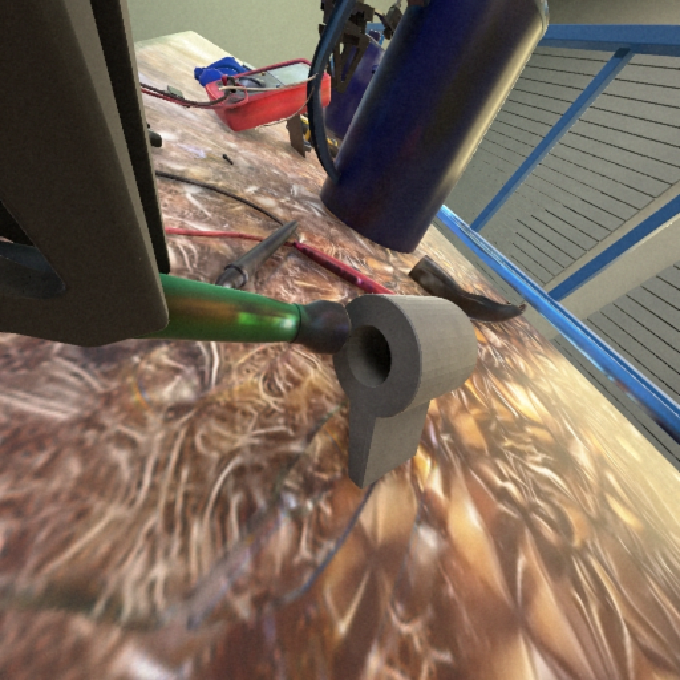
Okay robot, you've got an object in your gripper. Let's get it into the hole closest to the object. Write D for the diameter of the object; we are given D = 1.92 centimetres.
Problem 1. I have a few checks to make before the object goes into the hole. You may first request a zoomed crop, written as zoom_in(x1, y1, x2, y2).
zoom_in(180, 190, 470, 480)
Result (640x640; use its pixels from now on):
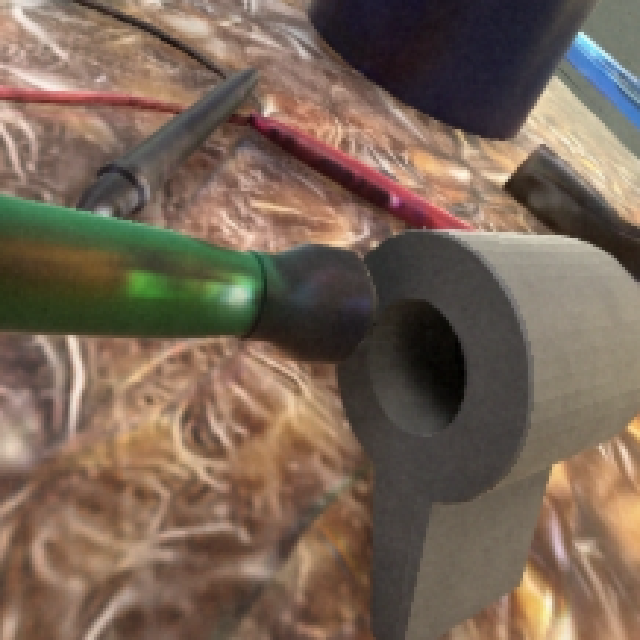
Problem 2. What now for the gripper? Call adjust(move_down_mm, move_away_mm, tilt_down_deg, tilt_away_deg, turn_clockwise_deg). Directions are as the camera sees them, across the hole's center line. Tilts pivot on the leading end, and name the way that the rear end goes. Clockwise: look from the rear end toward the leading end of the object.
adjust(10.8, -8.3, 9, 2, 0)
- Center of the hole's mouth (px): (411, 367)
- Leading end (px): (351, 308)
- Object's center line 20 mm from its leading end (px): (242, 294)
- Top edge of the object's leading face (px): (351, 262)
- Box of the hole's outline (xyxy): [367, 297, 466, 436]
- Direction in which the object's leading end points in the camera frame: [0.78, 0.07, 0.62]
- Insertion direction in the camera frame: [0.79, -0.08, 0.60]
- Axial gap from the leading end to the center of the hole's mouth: 4.4 mm
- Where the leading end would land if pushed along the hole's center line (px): (371, 306)
